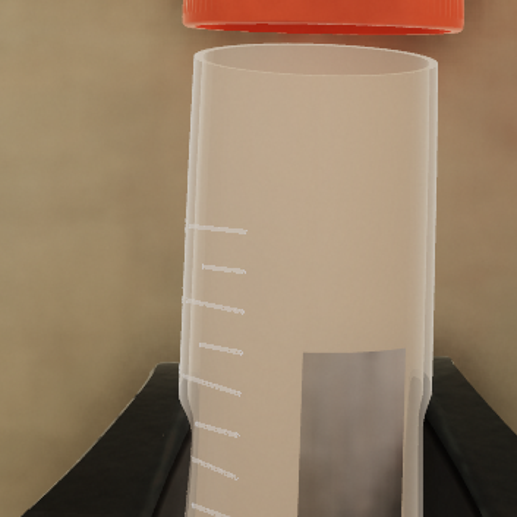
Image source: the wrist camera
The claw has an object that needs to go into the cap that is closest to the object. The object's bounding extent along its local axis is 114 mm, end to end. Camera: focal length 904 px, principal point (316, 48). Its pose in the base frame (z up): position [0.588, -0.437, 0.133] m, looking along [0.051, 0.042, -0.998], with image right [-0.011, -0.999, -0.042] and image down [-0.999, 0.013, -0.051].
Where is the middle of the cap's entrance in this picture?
(322, 29)
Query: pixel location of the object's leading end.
(316, 61)
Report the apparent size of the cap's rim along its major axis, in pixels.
258
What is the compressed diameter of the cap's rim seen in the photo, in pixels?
10
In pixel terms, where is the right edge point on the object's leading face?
(437, 65)
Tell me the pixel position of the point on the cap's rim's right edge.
(451, 32)
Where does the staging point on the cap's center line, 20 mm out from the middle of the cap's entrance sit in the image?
(319, 189)
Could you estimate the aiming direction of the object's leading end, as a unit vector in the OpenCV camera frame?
[0.03, -0.99, 0.14]
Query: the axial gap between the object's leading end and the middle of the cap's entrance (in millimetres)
4.1
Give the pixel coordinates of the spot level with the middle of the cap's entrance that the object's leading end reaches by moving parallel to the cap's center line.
(316, 28)
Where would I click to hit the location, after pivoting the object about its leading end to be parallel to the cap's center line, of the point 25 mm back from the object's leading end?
(312, 265)
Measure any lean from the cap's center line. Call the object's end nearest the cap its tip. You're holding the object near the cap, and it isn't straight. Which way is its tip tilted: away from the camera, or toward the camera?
away
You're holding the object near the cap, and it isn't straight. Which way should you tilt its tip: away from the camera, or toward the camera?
toward
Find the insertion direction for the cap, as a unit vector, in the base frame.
[1.00, -0.03, 0.03]
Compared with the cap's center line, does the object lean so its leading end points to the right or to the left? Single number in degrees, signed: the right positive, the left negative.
0.7
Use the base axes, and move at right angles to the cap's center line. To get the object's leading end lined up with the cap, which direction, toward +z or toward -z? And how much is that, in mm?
Hard to tell from this view: somewhere between 10.0 mm -z and 5.0 mm +z. A closer look or another angle would help.
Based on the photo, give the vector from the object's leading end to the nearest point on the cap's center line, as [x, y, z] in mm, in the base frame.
[0.1, -0.7, -2.2]
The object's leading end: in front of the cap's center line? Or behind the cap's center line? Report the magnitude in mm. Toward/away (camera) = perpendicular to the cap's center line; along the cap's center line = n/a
Unclear from this view: probably between 7.0 mm in front and 13.0 mm behind. A closer look or another angle would help.
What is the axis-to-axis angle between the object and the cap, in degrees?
7.3
